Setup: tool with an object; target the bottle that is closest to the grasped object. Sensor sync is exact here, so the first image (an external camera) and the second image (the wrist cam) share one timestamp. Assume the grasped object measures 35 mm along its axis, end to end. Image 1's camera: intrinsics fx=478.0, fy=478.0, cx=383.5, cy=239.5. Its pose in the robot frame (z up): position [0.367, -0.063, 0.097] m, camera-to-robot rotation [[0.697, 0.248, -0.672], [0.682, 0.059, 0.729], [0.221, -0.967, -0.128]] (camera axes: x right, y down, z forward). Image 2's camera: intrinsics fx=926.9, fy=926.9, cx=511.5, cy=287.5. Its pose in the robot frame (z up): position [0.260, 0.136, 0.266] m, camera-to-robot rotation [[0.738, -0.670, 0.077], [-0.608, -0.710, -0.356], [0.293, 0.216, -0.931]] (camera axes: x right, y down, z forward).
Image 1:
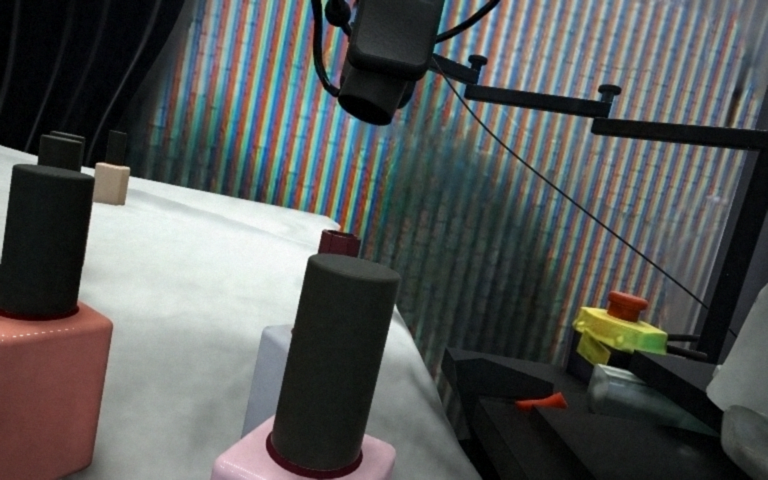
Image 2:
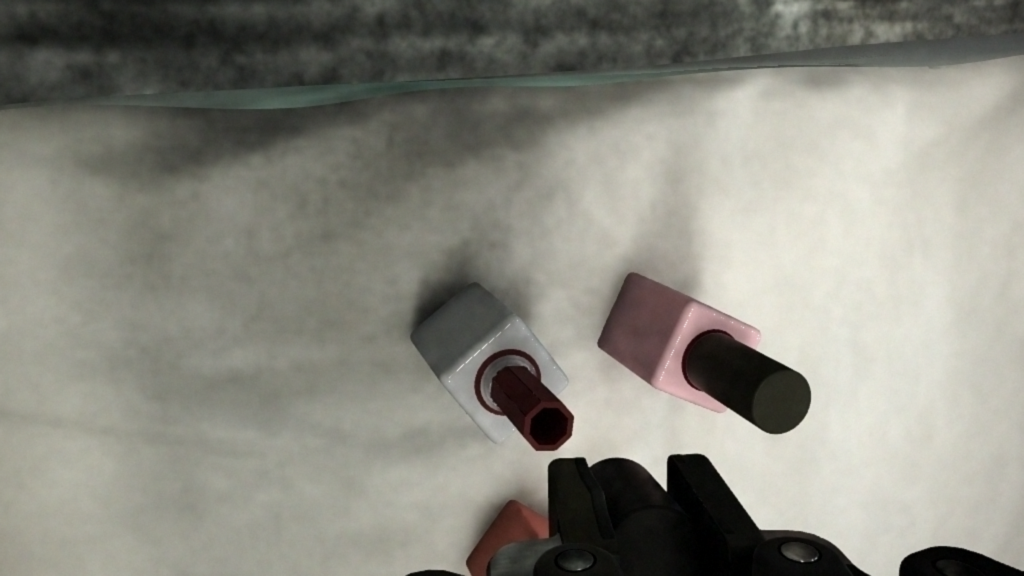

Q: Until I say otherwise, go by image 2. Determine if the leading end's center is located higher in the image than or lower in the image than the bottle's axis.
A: lower
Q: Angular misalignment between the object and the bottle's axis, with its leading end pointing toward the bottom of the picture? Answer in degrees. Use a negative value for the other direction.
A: 11
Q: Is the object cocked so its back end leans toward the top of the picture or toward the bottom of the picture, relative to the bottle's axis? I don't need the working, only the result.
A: up
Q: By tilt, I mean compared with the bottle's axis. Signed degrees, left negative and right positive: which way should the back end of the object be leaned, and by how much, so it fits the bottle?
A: +13°
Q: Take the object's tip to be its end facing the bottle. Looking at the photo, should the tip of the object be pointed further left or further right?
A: It should be pointed further left.
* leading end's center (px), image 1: (364, 111)
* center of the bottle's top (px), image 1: (342, 234)
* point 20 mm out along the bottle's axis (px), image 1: (356, 169)
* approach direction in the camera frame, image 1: [-0.22, 0.97, 0.13]
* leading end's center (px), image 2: (615, 500)
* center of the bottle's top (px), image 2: (548, 426)
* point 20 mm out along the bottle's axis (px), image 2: (580, 460)
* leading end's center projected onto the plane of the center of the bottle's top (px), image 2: (552, 432)
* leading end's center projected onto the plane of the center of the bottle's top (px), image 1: (337, 233)
